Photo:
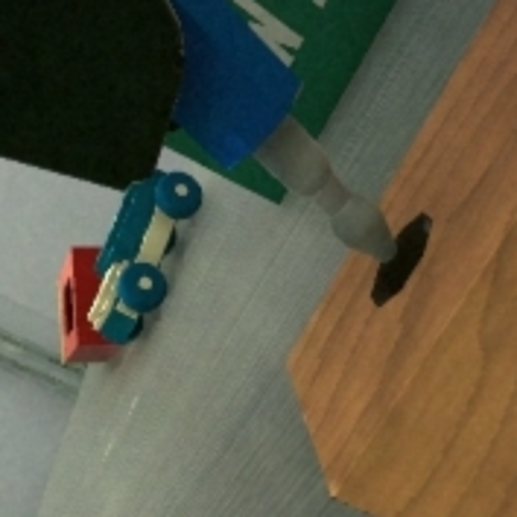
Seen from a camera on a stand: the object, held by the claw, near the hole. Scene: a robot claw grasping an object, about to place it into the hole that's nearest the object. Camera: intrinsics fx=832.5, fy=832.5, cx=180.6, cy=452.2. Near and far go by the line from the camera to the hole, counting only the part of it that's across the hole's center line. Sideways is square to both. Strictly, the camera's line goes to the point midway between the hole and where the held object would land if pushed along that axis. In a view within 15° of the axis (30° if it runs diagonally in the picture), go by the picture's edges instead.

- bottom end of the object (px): (391, 256)
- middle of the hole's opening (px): (400, 260)
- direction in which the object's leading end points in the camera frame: [0.74, 0.56, 0.38]
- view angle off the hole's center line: 71 degrees
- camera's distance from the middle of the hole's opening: 8.2 cm
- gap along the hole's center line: 1.0 mm
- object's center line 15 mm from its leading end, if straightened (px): (247, 182)
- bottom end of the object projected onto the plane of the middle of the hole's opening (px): (400, 261)
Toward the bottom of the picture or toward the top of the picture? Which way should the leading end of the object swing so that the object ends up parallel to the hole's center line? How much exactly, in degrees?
15 degrees up
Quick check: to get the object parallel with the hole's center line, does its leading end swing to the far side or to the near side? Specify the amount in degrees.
7 degrees to the near side
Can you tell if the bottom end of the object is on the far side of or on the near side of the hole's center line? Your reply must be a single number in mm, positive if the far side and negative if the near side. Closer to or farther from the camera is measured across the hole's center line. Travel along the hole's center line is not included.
-0.2
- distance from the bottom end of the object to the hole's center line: 0.2 mm
